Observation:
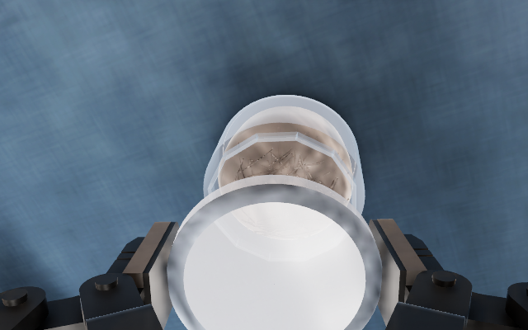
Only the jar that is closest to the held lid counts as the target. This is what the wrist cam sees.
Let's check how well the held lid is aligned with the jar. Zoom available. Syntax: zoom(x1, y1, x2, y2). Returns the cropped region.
zoom(100, 10, 420, 330)
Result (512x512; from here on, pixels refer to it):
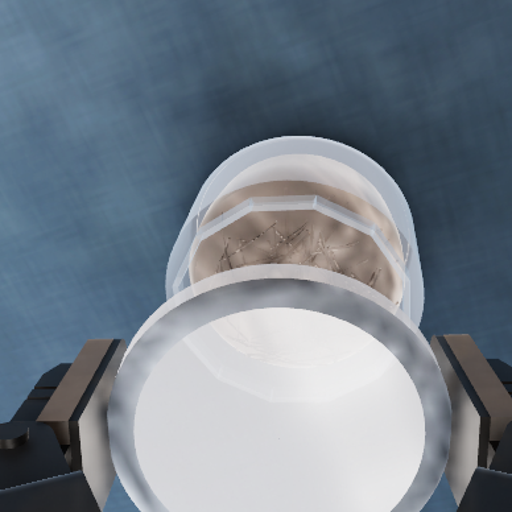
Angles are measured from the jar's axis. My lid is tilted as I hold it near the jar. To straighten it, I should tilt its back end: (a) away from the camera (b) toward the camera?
a
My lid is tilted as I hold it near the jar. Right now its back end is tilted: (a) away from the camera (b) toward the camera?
b
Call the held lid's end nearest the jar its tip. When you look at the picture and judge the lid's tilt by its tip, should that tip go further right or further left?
The tip should go further right.
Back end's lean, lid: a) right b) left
a
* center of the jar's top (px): (291, 310)
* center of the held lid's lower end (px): (278, 416)
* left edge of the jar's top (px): (171, 293)
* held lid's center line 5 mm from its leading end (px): (278, 432)
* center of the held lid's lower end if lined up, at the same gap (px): (275, 419)
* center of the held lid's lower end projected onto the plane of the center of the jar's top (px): (293, 307)
